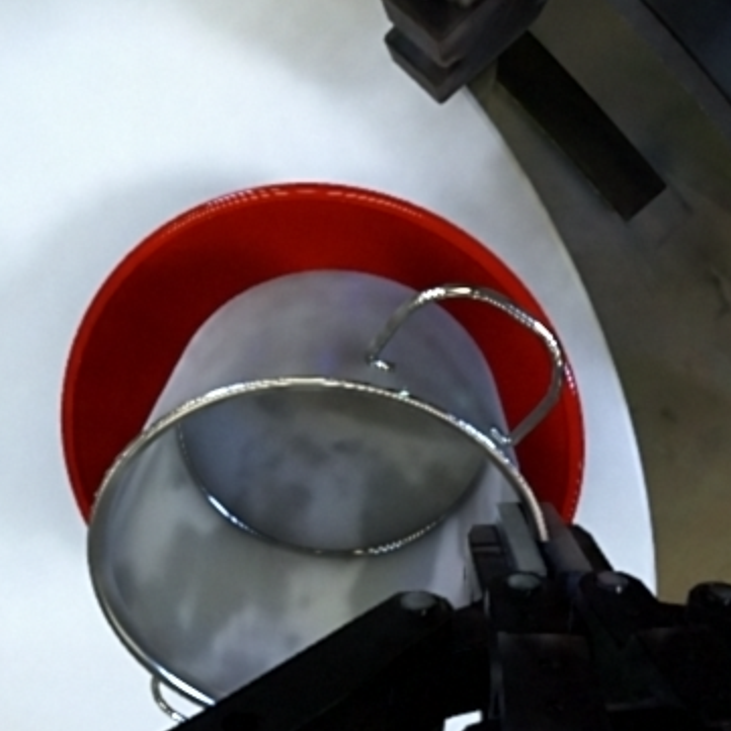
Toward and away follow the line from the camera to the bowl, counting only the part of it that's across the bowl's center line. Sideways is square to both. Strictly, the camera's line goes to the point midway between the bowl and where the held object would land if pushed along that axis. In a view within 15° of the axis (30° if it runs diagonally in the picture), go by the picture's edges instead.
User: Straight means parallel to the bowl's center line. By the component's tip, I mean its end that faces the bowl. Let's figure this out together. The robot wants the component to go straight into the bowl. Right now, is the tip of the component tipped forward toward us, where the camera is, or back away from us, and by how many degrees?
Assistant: Forward toward us, 6 degrees.
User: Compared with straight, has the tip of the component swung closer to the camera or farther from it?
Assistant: closer
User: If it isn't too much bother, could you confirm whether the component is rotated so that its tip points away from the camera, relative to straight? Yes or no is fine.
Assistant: No
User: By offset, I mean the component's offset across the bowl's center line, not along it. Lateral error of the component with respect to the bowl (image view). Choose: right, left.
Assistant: Right
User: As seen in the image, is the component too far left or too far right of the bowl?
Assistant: Too far right
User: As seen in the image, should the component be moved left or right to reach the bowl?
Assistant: Left
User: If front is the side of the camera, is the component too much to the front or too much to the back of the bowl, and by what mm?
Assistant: Too much to the front, 18.4 mm.
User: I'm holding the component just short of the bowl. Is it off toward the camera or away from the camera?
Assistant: It's off toward the camera.
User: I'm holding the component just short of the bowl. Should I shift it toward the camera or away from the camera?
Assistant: I should shift it away from the camera.
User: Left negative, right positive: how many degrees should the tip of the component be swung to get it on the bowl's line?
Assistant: 9°
